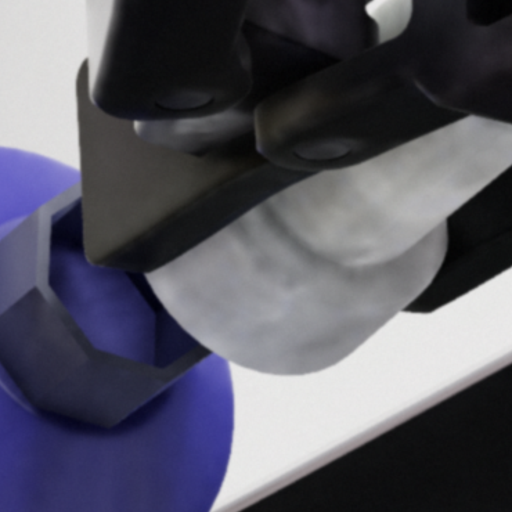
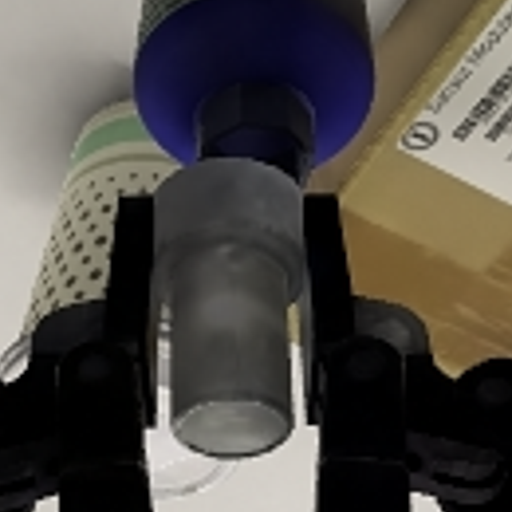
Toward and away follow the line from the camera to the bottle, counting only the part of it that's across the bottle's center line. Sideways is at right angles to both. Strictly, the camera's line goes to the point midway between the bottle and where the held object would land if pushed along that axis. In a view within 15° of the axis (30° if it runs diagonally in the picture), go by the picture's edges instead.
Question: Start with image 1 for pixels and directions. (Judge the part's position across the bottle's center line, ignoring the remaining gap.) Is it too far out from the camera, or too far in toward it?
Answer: Too far out from the camera, 2 mm.

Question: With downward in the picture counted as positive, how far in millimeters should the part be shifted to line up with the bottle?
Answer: -5 mm
